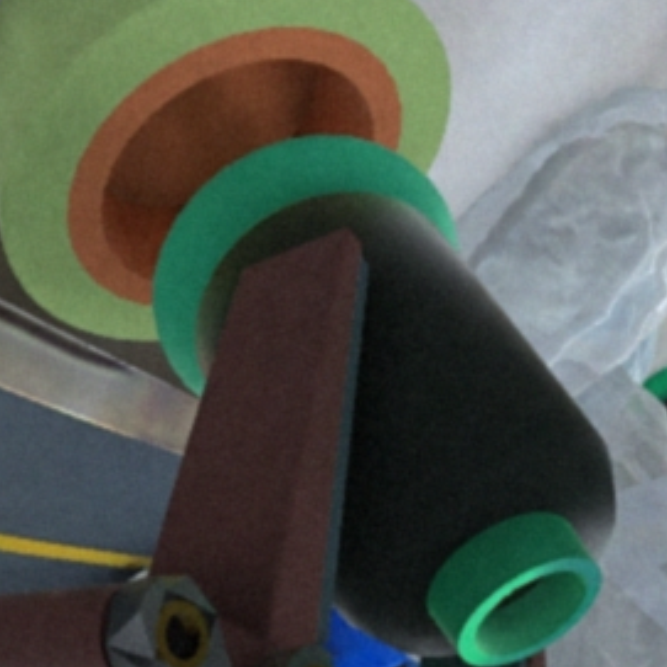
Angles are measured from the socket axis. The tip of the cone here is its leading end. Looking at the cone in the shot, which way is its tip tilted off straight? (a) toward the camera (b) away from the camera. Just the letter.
b

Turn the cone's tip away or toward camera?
toward

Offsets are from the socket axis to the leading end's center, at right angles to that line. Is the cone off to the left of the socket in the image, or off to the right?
It's off to the right.

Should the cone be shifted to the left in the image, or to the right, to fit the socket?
It should be shifted to the left.

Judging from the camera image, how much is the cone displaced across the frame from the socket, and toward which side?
1.2 mm toward the right

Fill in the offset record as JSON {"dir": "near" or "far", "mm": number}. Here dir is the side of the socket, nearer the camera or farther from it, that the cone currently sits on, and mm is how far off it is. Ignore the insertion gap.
{"dir": "far", "mm": 4.1}

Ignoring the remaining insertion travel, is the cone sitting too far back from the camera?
Yes.

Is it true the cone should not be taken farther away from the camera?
Yes
